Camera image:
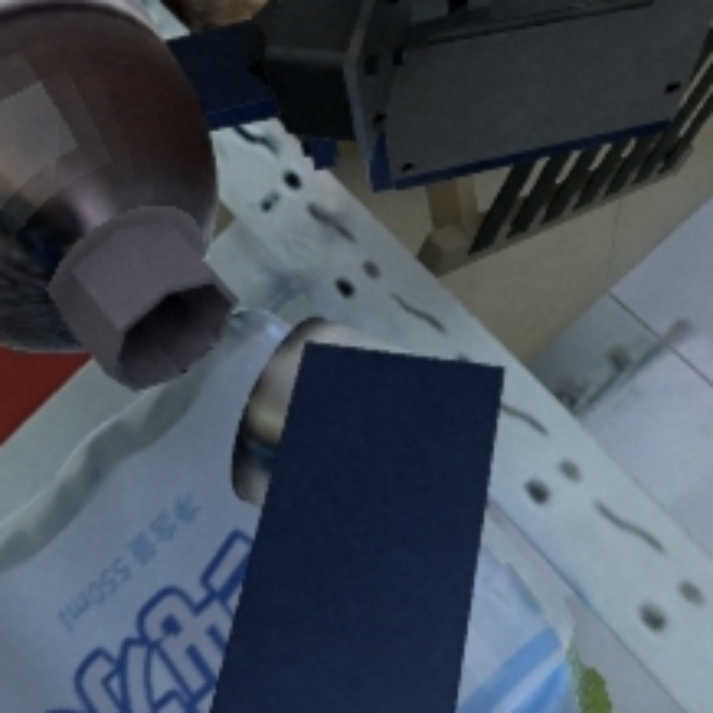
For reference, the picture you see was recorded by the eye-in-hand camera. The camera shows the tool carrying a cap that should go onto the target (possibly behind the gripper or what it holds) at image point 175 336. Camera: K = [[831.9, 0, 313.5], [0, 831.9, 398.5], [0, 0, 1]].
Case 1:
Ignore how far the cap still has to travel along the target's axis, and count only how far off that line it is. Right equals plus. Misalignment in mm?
6.2 mm

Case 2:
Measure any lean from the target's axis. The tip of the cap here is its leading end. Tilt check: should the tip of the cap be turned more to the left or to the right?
right
